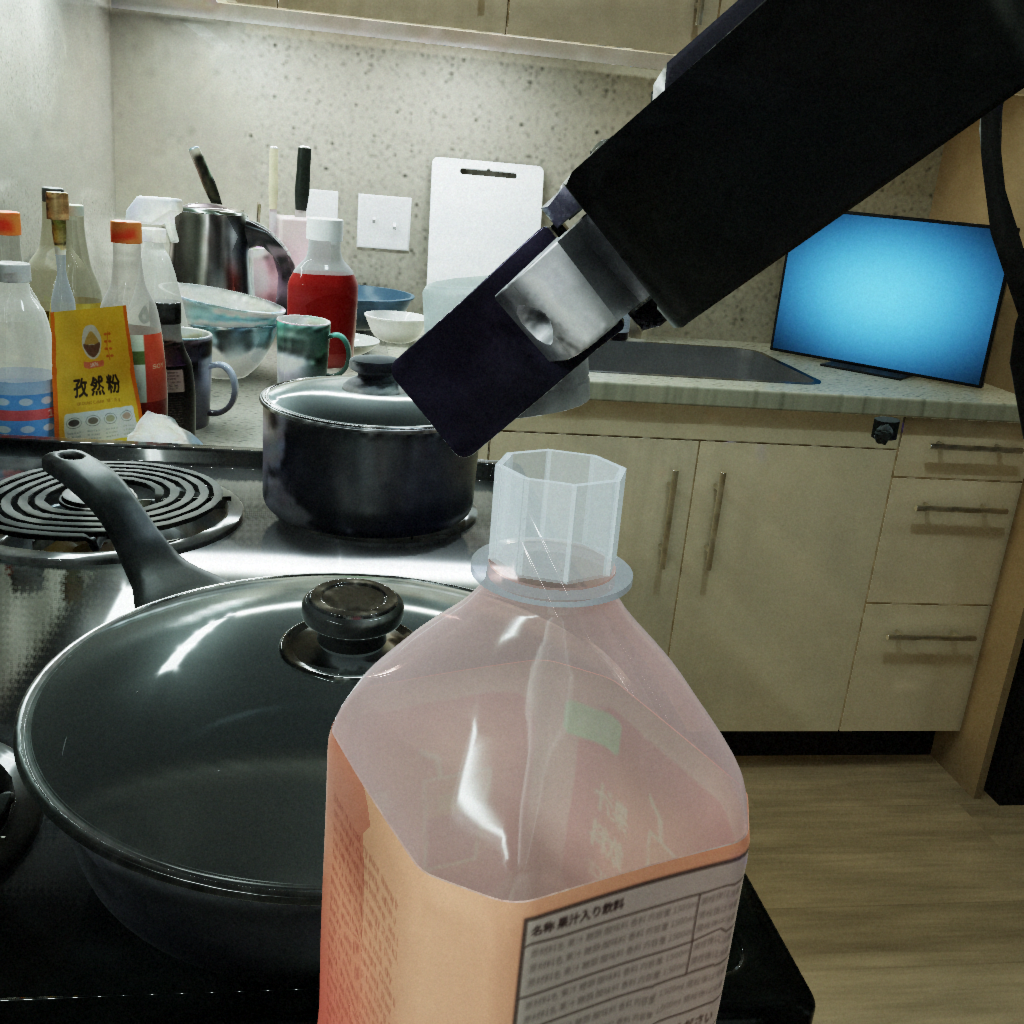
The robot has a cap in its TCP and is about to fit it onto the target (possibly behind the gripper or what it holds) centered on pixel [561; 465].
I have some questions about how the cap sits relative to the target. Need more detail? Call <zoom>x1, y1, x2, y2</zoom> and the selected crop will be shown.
<zoom>250, 150, 730, 630</zoom>
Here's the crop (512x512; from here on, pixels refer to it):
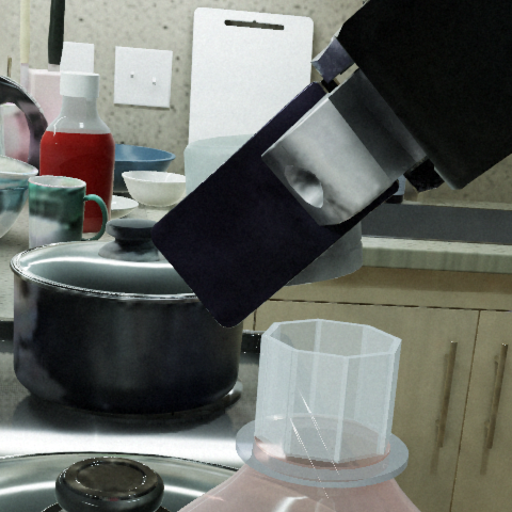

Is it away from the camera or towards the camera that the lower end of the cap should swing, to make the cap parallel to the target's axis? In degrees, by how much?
0°

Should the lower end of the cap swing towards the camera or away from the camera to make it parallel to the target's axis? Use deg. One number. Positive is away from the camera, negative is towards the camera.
0

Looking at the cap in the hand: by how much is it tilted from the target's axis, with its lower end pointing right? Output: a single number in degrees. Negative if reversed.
+7

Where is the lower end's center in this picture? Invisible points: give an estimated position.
[276, 269]

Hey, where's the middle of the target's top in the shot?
[331, 336]

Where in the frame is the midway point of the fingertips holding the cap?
[202, 260]

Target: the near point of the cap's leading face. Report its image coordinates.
[272, 289]

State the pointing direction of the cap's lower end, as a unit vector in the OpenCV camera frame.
[0.04, 0.95, 0.31]

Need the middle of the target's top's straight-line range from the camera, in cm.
20.7 cm

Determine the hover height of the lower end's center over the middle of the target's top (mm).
11.9 mm

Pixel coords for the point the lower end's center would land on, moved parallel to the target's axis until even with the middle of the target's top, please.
[271, 332]
